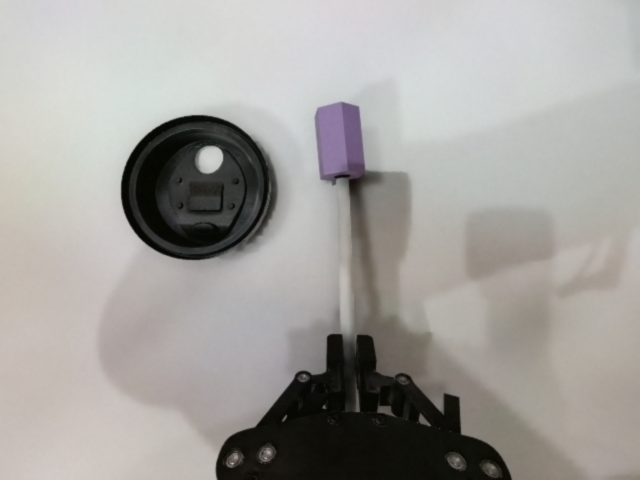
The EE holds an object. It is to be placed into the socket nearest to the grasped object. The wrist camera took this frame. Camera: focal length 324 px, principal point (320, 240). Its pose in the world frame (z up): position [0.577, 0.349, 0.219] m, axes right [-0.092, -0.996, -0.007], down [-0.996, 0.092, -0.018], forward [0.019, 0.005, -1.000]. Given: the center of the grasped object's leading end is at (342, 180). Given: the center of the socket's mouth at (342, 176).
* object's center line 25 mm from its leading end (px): (343, 219)
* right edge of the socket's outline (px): (350, 175)
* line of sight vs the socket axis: 78°
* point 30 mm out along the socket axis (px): (347, 227)
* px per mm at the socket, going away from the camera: 0.4
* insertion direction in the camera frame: [-0.09, -1.00, 0.02]
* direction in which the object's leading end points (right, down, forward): [0.00, -0.96, 0.29]
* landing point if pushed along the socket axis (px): (342, 178)

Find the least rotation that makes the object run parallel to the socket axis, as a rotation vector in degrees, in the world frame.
[0, -16, 5]

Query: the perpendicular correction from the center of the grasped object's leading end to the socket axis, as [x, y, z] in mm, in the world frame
[0.0, 0.5, 7.2]

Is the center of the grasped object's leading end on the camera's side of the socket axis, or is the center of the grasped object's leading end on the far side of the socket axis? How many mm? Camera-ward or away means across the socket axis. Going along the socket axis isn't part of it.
Unclear from this view: somewhere between 6.0 mm to the far side and 18.0 mm to the far side. I'd look again from closer, or from another side.

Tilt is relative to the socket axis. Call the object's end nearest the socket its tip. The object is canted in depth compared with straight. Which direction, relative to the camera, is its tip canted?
Away from the camera

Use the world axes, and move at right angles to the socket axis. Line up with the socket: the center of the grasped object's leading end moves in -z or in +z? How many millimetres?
Hard to tell from this view: probably between 1.0 mm +z and 13.0 mm +z. A closer look or another angle would help.

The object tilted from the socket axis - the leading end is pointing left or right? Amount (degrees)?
4° right

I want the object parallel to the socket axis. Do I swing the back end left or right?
right

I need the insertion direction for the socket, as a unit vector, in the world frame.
[1.00, 0.00, 0.00]
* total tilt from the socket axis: 17°
